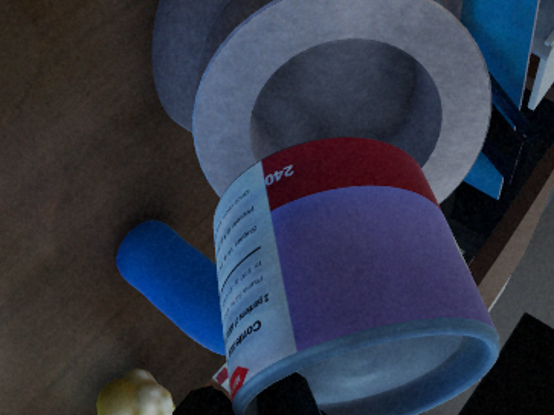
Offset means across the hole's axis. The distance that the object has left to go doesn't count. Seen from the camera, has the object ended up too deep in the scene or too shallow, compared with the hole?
Too deep
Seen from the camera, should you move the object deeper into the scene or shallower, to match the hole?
Shallower
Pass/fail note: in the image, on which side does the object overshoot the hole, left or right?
Left
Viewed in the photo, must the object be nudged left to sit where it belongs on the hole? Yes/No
No
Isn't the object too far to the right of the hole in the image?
No
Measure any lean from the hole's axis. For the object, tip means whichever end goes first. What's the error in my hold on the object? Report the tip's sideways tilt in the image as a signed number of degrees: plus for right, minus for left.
-2°
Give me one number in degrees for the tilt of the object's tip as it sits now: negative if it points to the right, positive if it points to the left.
+2°
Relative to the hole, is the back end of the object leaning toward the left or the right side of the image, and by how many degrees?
Toward the right side, 2 degrees
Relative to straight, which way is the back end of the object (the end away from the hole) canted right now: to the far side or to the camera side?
Far side
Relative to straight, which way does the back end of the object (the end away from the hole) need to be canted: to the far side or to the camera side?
Camera side
